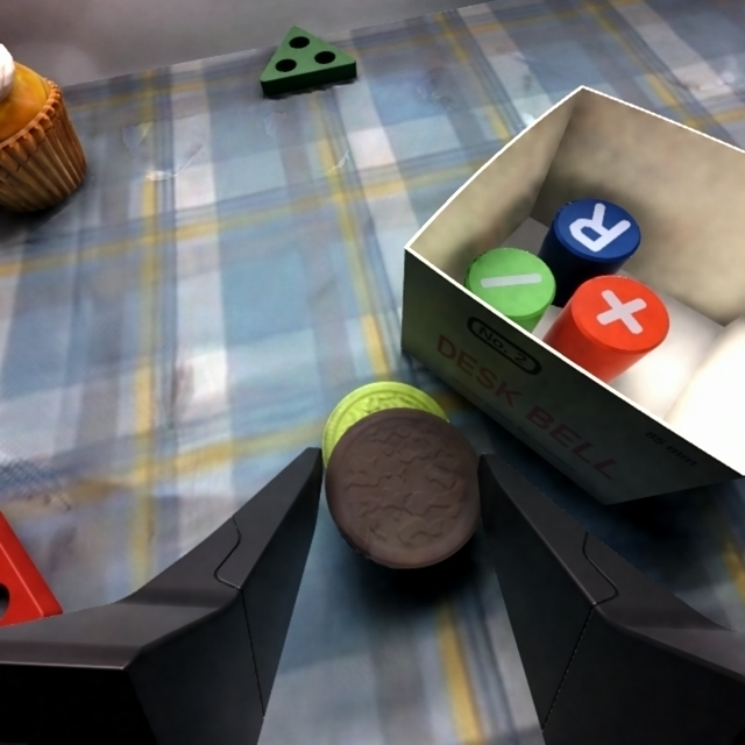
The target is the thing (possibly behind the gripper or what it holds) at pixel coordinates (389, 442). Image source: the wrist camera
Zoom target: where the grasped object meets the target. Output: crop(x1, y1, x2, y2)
crop(210, 290, 630, 710)
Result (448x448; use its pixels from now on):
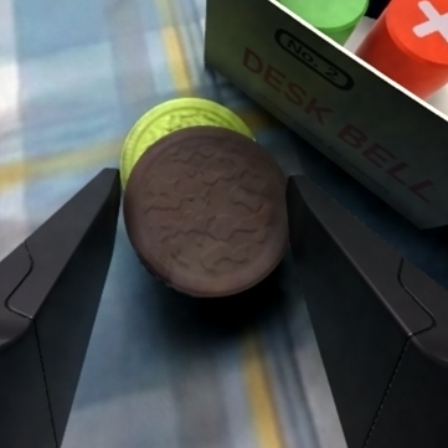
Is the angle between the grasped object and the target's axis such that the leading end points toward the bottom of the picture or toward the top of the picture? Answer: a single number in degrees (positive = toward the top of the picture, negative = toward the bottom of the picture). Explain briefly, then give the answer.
Leading end at (206, 208)
10 mm back along its center line: (209, 197)
If it were straight, that would be at (207, 202)
The difference has a component of 4.6 px toward the top of the picture
At about 4.02 px/mm, that's 4.6 / 4.02 = 1.1 mm
Its upper end leans asin(1.1 / 10) = 6° that way, so its leading end points toward the bottom of the picture
=> -6
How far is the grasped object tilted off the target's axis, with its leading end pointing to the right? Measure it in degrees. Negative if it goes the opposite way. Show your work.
Leading end at (206, 208)
10 mm back along its center line: (209, 197)
If it were straight, that would be at (207, 202)
The difference has a component of 1.6 px to the right
At about 3.95 px/mm, that's 1.6 / 3.95 = 0.4 mm
Its upper end leans asin(0.4 / 10) = 2° that way, so its leading end points to the left
=> -2
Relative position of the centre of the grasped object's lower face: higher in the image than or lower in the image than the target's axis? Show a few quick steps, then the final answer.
Leading end at (206, 208), target at (191, 163)
Gap along the axis ≈ 10.5 mm
Pushed straight on, it lands at (205, 213)
Its miss has a component of 50.3 px toward the bottom of the picture
Scale that way ≈ 3.31 px/mm
Offset = 50.3 / 3.31 = 15.2 mm
=> Lower
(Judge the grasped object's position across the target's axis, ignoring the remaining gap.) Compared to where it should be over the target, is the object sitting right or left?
right
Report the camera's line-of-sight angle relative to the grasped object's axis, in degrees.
15 deg
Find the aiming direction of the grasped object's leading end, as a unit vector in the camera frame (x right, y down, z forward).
[0.01, 0.51, 0.86]
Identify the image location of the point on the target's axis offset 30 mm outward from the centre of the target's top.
(190, 133)
